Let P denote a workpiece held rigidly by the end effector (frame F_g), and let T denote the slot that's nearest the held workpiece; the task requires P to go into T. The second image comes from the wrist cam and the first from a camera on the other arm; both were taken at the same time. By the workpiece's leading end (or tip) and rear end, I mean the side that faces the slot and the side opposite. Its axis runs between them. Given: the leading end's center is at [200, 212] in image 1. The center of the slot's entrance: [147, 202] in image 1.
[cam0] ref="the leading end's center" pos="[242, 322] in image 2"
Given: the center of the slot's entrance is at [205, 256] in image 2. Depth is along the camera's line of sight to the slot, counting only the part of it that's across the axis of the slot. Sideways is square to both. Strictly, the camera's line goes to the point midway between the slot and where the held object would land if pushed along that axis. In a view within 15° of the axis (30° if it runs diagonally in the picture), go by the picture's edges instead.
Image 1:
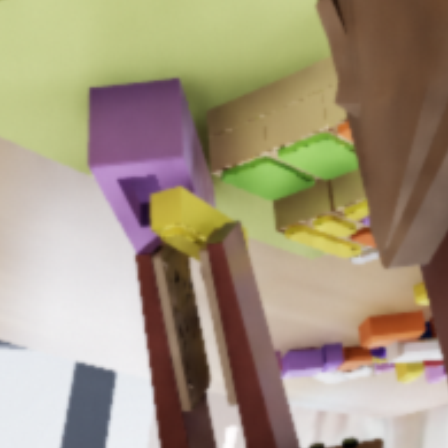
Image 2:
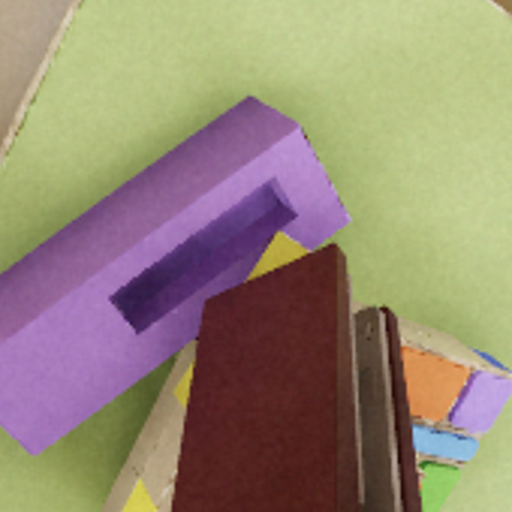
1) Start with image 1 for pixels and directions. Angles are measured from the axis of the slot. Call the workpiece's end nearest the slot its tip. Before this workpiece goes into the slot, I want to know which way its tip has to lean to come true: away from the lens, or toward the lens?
Toward the lens

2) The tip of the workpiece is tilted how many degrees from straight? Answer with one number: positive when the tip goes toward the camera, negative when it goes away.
-2.9°

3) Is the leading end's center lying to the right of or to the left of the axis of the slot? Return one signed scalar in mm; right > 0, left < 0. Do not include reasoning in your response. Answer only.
12.3

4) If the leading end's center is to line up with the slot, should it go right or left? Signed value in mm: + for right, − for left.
-12.3

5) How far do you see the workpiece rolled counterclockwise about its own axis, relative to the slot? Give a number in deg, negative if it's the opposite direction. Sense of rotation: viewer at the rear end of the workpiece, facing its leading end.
22.2

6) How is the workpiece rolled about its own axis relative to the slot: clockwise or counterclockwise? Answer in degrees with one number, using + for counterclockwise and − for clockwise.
22.2

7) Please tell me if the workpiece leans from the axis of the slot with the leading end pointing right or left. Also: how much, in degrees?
0.6° right

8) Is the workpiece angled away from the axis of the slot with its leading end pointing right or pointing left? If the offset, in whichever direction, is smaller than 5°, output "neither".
neither
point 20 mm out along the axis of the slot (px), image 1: [149, 278]
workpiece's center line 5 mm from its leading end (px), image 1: [201, 231]
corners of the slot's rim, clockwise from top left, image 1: [115, 178], [155, 174], [176, 223], [140, 227]
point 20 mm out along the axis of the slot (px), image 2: [255, 311]
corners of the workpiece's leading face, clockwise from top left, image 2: [278, 230], [311, 251], [208, 407], [172, 392]
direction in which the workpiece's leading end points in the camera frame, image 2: [-0.51, -0.28, 0.81]
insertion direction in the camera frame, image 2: [-0.47, -0.31, 0.82]
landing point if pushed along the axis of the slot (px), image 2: [234, 312]
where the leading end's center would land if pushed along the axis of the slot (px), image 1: [199, 199]
